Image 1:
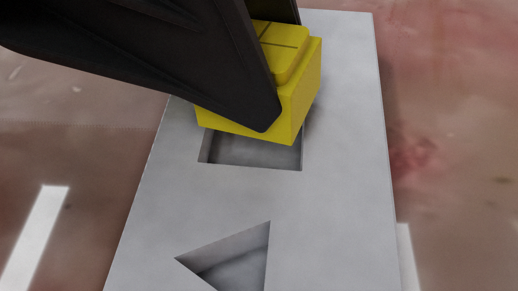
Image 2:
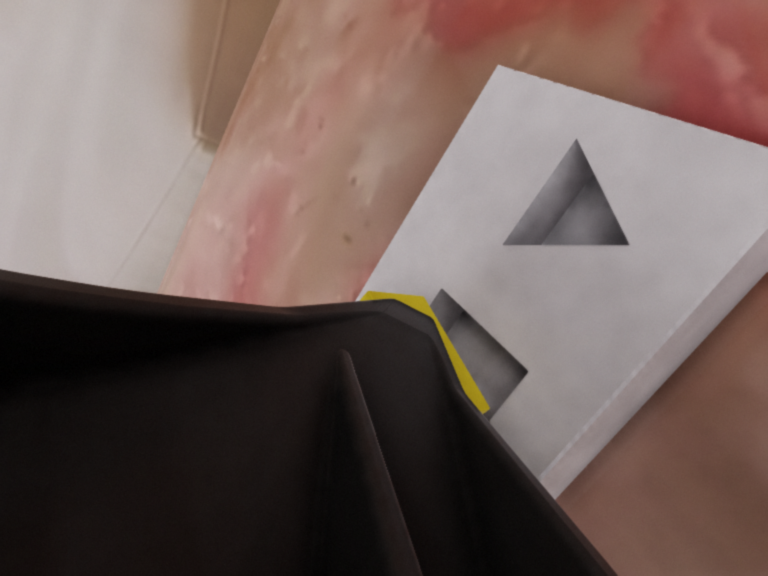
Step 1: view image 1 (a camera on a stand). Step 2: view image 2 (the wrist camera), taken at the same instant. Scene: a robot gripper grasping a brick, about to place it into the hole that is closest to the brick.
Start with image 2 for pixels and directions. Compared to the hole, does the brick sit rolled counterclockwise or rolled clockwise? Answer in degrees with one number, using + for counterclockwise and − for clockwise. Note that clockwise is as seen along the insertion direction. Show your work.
Across its leading end, its midline runs from x=387, y=332 to x=443, y=442
Matched to the hole, that would run from x=379, y=343 to x=454, y=431
So it's rolled about 15° clockwise
So: -15
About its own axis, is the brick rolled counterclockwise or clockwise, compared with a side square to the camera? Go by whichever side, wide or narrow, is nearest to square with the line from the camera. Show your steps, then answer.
Across its leading end, its midline runs from x=387, y=332 to x=443, y=442
Square to the camera, that would run from x=406, y=321 to x=421, y=449
So it's rolled about 27° counterclockwise
So: counterclockwise
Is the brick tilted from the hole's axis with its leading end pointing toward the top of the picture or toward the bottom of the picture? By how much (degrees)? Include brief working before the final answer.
Leading end at x=413, y=383
10 mm back along its center line: x=385, y=386
If it were straight, that would be at x=385, y=381
The difference has a component of 5.3 px toward the bottom of the picture
At about 4.31 px/mm, that's 5.3 / 4.31 = 1.2 mm
Its tail end leans asin(1.2 / 10) = 7° that way, so its leading end points toward the top of the picture
So: up, 7 degrees
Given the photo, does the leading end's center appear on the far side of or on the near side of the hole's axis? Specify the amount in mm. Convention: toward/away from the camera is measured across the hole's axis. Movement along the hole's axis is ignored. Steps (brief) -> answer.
Image 2: leading end at x=413, y=383, hole at x=443, y=376
Image 1: leading end at x=261, y=105, hole at x=254, y=128
Let g be the gap along the axis, d the offset away from image 2's camera, and s the offset downward in image 2
s ≈ 2.6 mm
In image 2 it looks 7.3 mm out along the axis: 0.62 g + 0.79 d - 0.01 s = 7.3
In image 1 it looks 2.2 mm across the axis (right is positive): 0.84 d - 0.54 s = 2.2
Solving: g = 6.3 mm, d = 4.3 mm
So: far side, 4.3 mm
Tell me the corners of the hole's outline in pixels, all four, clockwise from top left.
x=441, y=287, x=528, y=371, x=445, y=475, x=380, y=379
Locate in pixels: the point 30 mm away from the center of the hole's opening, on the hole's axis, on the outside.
x=355, y=367
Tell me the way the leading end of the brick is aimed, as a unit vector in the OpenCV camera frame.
[0.71, 0.08, 0.70]
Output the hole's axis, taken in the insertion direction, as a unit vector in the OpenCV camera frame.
[0.71, 0.20, 0.67]
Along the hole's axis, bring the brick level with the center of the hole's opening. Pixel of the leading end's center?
x=430, y=385
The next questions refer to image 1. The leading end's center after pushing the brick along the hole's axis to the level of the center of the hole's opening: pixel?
x=261, y=118
